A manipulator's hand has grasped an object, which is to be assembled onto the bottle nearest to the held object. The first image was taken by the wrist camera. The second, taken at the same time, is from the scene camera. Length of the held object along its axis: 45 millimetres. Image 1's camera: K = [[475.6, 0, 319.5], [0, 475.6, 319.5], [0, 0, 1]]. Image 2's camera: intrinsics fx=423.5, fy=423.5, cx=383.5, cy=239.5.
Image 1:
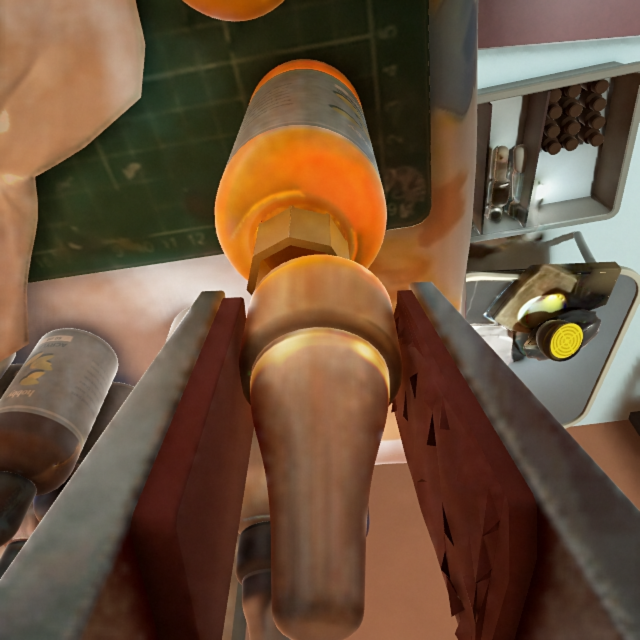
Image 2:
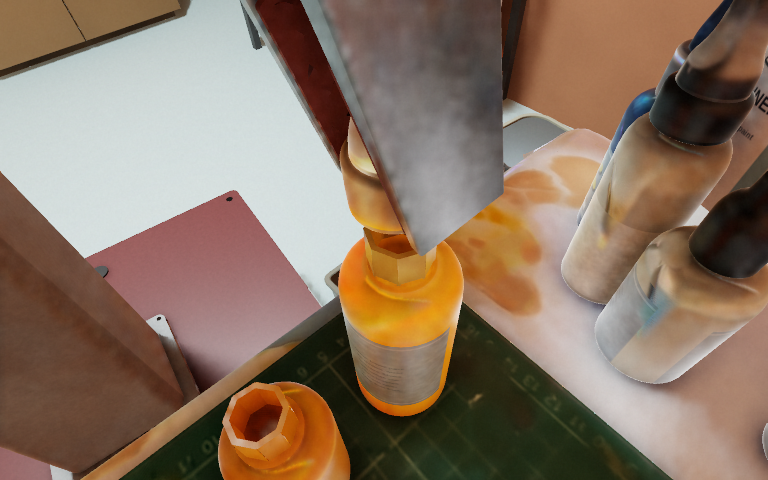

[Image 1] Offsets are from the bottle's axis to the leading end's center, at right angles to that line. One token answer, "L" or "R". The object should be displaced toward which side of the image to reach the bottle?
L
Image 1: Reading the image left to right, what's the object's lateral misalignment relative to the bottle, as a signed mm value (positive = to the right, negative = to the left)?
+4 mm
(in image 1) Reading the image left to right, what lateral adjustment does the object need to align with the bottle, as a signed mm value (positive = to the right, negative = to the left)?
-4 mm
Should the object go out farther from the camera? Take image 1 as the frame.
No
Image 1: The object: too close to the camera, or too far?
Too far
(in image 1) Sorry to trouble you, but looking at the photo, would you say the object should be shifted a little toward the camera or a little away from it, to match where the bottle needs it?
toward
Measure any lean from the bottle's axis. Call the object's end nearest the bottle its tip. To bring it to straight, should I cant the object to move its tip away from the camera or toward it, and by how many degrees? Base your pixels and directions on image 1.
Tip toward the camera, 4°
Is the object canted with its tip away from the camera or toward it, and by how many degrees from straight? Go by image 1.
Tip away from the camera, 4°
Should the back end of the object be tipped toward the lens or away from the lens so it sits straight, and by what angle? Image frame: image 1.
Away from the lens, 4°
